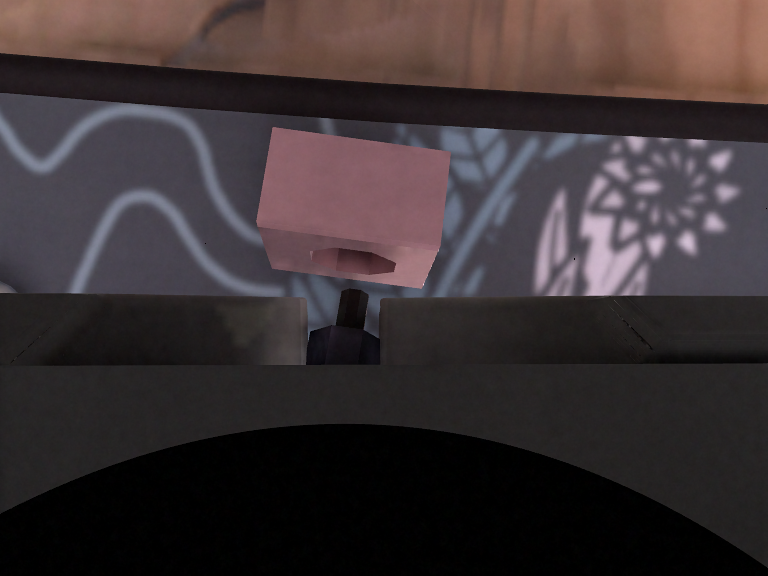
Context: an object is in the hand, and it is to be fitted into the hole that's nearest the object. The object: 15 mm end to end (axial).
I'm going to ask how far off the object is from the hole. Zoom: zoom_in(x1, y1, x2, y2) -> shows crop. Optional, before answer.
zoom_in(250, 250, 430, 430)
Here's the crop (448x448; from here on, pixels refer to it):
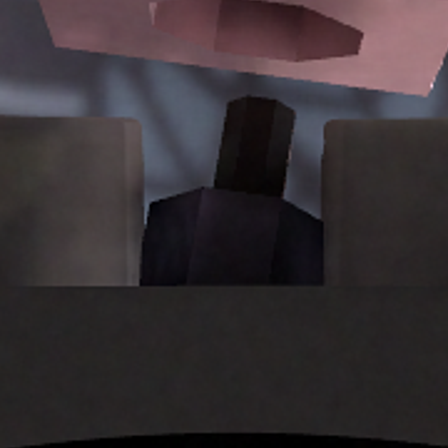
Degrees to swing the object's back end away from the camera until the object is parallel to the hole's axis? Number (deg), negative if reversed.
14
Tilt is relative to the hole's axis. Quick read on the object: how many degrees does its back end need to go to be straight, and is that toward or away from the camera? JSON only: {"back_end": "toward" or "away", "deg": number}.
{"back_end": "away", "deg": 14}
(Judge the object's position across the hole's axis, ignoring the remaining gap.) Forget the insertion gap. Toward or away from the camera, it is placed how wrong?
Too far away from the camera
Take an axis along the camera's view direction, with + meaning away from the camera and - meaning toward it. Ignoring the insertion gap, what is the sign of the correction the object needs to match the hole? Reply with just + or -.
-
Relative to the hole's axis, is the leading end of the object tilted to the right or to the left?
right
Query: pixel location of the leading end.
(261, 113)
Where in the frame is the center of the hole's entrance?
(256, 29)
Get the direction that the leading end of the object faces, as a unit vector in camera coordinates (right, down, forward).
[0.13, -0.87, 0.47]
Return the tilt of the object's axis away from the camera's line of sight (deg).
63 degrees
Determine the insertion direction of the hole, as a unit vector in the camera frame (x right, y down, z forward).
[0.12, -0.96, 0.24]
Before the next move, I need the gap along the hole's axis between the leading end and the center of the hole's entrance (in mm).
2.9 mm
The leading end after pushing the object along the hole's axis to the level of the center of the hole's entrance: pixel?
(268, 60)
